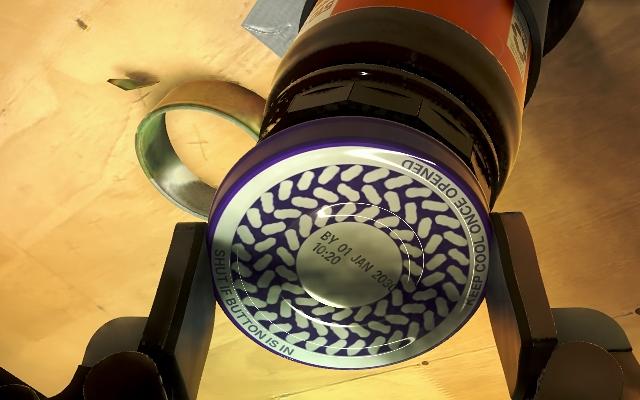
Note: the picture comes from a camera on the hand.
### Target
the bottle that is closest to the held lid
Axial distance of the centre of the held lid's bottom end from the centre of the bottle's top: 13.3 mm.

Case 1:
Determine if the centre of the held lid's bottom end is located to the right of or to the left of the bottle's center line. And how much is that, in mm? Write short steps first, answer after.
Leading end at [348, 244], bottle at [363, 201]
Gap along the axis ≈ 13.3 mm
Pushed straight on, it lands at [361, 205]
Its miss has a component of 0.5 px to the left
Scale that way ≈ 4.0 px/mm
Offset = 0.5 / 4.0 = 0.1 mm
Answer: Left, 0.1 mm
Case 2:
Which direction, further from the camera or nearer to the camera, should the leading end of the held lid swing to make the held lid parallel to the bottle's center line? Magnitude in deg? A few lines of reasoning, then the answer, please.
If it were straight, the held lid would be seen about 50° from end-on
It's seen about 36° from end-on
Its rear end leans 50 - 36 = 14° nearer to the camera, so its leading end points further from the camera
Answer: Nearer, 14 degrees
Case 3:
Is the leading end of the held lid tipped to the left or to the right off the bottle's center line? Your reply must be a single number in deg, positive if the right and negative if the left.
-12
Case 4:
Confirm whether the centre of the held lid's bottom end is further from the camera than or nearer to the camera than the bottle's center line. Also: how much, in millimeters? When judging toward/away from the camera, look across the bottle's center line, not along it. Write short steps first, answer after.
Leading end at [348, 244], bottle at [363, 201]
Gap along the axis ≈ 13.3 mm
Pushed straight on, it lands at [361, 205]
Its miss has a component of 5.0 px further from the camera
Scale that way ≈ 2.78 px/mm
Offset = 5.0 / 2.78 = 1.8 mm
Answer: Further, 1.8 mm
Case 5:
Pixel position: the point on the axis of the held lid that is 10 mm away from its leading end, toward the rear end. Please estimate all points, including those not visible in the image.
[349, 270]
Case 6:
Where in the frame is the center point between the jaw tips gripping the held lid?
[347, 228]
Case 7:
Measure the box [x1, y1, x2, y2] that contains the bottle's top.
[252, 100, 487, 280]
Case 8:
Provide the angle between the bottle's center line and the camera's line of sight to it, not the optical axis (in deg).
46 degrees
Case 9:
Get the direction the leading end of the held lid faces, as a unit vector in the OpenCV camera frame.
[0.02, -0.53, 0.85]
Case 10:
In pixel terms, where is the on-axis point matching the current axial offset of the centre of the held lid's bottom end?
[350, 239]
